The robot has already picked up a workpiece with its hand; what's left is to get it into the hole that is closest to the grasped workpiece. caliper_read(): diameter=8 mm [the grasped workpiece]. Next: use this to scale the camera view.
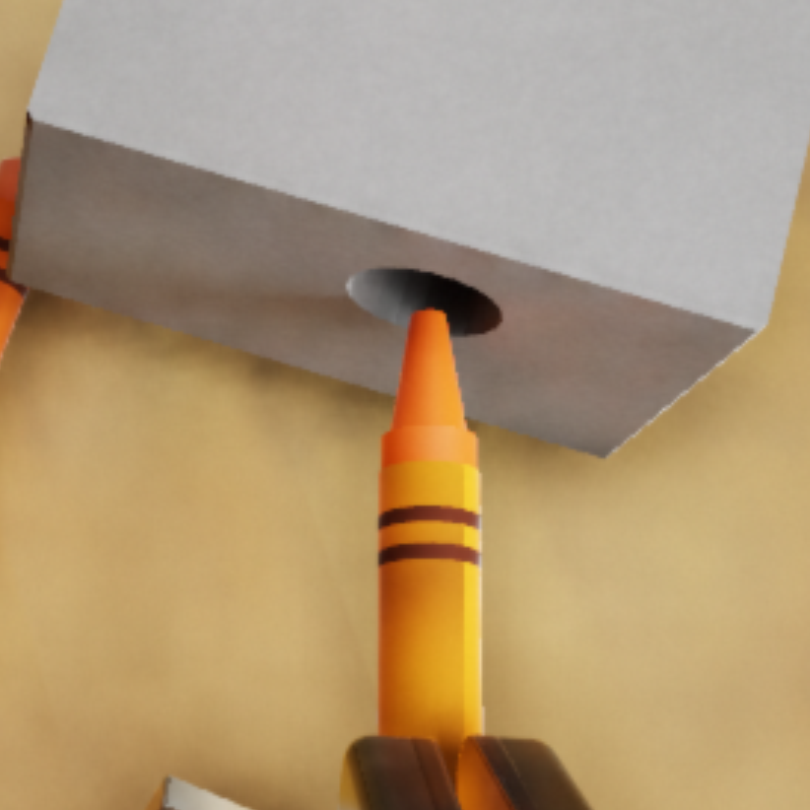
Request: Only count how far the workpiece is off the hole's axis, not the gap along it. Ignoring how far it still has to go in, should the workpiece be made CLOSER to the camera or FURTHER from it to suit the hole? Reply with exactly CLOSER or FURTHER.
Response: CLOSER
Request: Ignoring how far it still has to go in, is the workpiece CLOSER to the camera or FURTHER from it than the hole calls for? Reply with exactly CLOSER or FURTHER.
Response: FURTHER
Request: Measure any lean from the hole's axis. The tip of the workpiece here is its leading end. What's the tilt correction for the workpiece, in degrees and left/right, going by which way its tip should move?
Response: 14.1° right
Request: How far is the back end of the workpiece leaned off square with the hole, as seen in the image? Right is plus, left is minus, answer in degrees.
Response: 14.1°
